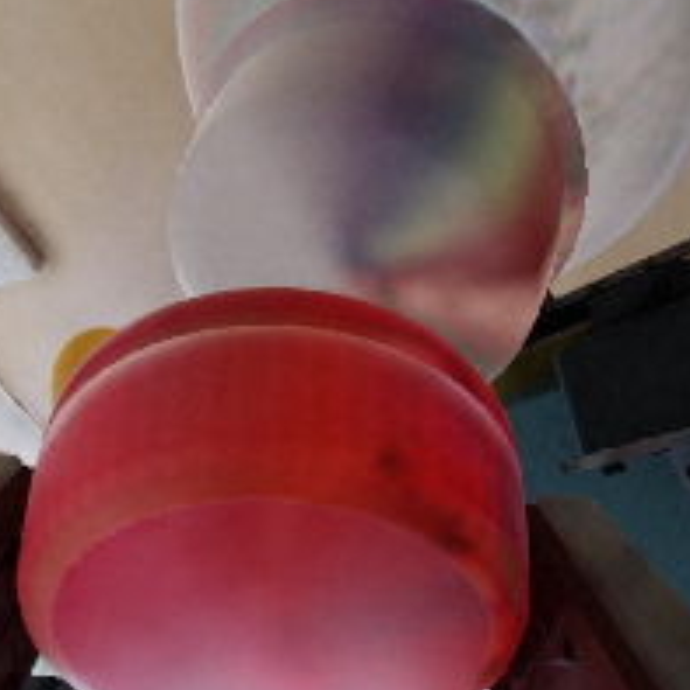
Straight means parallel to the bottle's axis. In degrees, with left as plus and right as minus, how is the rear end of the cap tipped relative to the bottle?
-13°
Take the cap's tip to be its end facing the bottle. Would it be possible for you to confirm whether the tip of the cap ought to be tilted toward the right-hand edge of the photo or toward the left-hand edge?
It ought to be tilted toward the right-hand edge.
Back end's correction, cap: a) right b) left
b
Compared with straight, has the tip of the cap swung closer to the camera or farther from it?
farther
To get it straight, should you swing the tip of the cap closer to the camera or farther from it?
closer
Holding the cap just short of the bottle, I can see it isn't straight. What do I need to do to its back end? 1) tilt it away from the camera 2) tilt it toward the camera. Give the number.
1
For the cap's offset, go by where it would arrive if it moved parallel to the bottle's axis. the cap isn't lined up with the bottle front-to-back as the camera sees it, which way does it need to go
forward, toward the camera
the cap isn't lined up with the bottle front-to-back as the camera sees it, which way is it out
back, away from the camera
